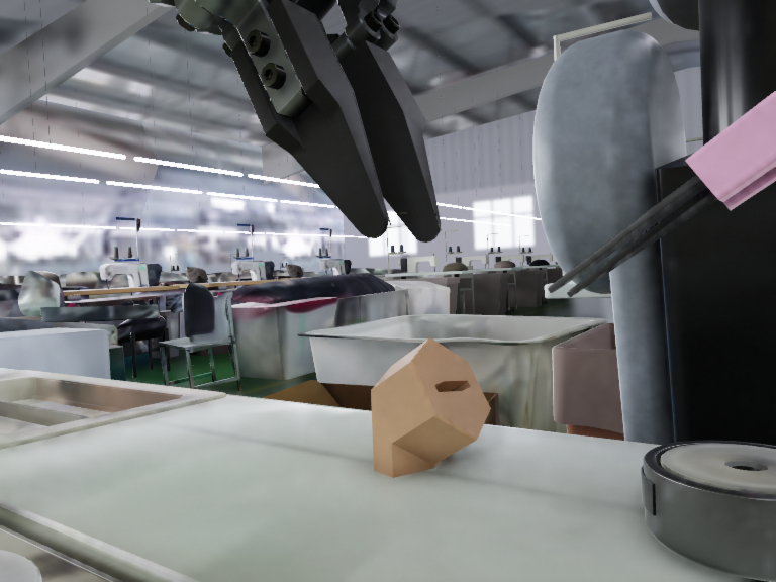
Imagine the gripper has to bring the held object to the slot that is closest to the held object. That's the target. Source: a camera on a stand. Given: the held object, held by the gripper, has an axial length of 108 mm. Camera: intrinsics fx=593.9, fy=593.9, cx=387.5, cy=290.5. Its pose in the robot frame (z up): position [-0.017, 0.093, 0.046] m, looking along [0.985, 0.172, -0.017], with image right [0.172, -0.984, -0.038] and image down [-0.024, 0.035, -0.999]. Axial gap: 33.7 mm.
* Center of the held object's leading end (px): (558, 293)
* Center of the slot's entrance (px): (453, 386)
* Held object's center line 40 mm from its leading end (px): (736, 167)
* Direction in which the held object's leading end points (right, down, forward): [-0.67, 0.57, 0.48]
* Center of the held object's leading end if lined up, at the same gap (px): (569, 310)
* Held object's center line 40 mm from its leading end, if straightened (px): (739, 170)
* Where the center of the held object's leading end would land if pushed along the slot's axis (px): (445, 370)
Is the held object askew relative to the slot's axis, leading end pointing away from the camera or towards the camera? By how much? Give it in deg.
Towards, 1°
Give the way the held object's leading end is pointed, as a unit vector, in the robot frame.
[0.34, 0.76, -0.55]
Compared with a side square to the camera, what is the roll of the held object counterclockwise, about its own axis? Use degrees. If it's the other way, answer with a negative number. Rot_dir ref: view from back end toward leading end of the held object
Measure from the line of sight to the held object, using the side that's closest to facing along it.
-19
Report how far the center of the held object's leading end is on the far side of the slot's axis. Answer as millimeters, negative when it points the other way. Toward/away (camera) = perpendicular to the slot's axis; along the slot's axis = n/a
1.0
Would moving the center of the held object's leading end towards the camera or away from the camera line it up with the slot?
Towards
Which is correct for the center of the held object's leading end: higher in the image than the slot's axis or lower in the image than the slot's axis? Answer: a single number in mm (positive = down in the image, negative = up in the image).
-4.1
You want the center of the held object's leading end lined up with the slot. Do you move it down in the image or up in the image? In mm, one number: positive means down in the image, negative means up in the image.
4.1
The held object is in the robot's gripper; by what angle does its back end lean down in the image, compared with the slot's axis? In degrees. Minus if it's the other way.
-1
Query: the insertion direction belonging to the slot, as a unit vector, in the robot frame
[0.37, 0.76, -0.54]
